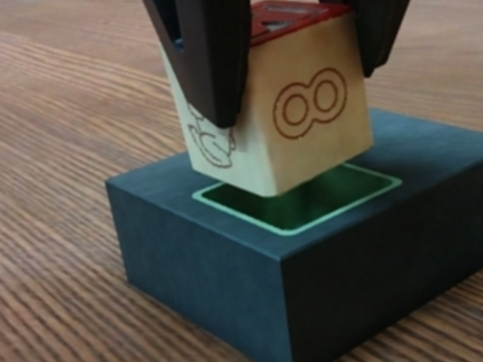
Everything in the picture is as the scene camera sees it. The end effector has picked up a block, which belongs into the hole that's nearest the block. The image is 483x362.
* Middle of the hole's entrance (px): (296, 188)
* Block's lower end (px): (282, 158)
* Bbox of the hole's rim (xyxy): [196, 153, 397, 233]
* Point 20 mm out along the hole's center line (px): (286, 101)
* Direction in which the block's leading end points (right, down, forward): [0.16, 0.85, 0.51]
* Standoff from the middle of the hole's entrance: 7.1 mm
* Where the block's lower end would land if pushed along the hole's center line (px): (285, 188)
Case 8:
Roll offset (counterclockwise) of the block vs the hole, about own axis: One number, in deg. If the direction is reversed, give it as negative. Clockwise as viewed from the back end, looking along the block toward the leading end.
-2
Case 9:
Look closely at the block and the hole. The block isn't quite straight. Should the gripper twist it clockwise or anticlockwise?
anticlockwise
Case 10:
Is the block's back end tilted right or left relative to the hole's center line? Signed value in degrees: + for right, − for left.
-5
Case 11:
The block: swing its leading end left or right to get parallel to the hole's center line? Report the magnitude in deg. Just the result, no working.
Left, 5°
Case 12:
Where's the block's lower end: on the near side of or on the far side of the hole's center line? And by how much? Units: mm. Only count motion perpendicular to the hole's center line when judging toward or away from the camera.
Far side, 0.5 mm
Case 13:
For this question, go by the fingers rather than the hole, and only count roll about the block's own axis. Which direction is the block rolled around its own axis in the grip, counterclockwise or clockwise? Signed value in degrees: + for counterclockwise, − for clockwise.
+11
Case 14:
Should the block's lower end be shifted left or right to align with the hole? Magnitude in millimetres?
Right, 2.3 mm
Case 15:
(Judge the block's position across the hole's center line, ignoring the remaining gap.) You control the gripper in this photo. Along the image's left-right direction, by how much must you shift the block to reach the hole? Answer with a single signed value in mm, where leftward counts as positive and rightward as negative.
-2.3 mm
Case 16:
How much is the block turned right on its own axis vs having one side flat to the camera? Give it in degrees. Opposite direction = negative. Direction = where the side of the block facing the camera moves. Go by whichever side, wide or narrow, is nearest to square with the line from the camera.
+34
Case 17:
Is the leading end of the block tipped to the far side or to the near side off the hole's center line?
Far side
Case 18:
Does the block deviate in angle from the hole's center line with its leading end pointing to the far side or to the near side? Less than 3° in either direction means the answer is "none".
none
